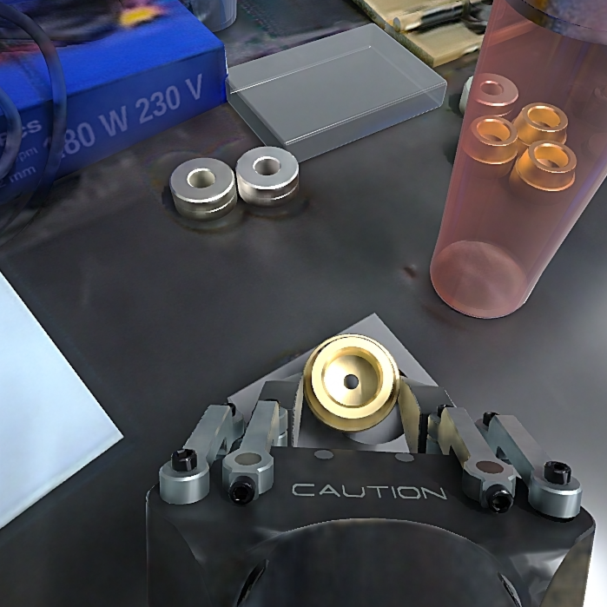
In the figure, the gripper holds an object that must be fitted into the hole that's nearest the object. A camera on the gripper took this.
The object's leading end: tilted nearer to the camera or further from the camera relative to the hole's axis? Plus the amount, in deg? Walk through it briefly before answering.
Leading end at [349, 386]
20 mm back along its center line: [351, 379]
If it were straight, that would be at [353, 364]
The difference has a component of 13.8 px nearer to the camera
At about 2.21 px/mm, that's 13.8 / 2.21 = 6.2 mm
Its top leans asin(6.2 / 20) = 18° that way, so its leading end points further from the camera
=> further, 18 degrees
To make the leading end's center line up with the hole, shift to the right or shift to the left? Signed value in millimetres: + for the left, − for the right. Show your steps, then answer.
Leading end at [349, 386], hole at [371, 399]
Gap along the axis ≈ 9.2 mm
Pushed straight in, it lands at [348, 395]
Its miss has a component of 23.4 px to the left
Scale that way ≈ 2.23 px/mm
Offset = 23.4 / 2.23 = 10.5 mm
=> -10.5
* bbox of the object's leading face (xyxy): [303, 340, 395, 433]
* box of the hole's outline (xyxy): [325, 359, 417, 444]
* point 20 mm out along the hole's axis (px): [376, 379]
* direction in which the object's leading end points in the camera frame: [0.00, 0.27, 0.96]
